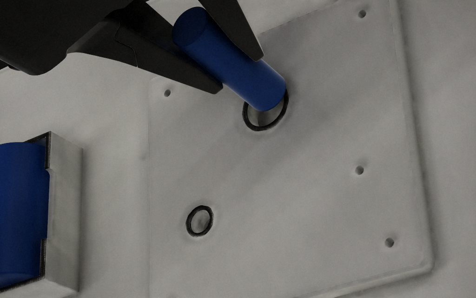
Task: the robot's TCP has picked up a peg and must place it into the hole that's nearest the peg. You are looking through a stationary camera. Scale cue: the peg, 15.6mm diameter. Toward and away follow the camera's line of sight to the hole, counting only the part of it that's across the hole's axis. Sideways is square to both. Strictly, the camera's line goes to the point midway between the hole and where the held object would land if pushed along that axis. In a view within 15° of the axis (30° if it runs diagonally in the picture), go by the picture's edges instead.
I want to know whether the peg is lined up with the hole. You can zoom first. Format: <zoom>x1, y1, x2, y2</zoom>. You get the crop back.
<zoom>140, 0, 340, 200</zoom>
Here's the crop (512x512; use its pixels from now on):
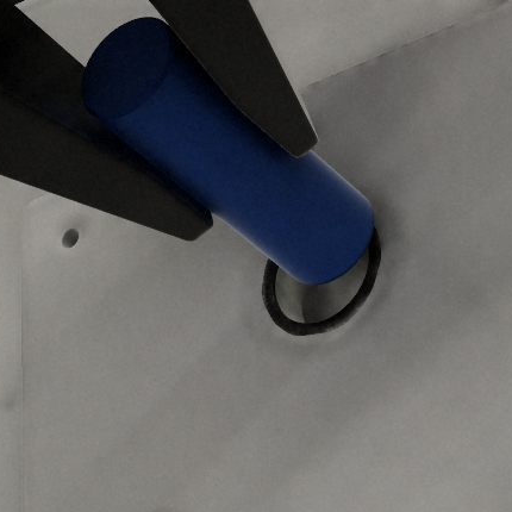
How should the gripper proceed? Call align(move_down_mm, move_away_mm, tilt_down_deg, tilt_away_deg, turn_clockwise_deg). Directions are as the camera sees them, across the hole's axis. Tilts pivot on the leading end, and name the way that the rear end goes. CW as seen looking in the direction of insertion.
align(4.6, 2.6, 3, -4, 0)
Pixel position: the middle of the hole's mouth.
[320, 269]
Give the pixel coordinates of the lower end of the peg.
[331, 238]
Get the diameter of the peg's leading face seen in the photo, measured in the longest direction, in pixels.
108 px
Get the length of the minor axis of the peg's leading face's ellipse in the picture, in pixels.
74 px
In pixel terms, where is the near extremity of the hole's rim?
[355, 295]
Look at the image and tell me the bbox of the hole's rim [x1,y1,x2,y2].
[272, 217, 369, 323]
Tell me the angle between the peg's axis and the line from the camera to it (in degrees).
46°
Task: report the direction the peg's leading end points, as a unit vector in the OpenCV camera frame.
[0.57, 0.43, 0.70]
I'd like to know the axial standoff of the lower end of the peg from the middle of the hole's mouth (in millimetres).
5 mm
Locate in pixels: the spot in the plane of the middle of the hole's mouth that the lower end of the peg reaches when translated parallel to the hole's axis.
[349, 252]
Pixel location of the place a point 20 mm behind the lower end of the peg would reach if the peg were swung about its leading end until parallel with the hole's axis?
[252, 181]
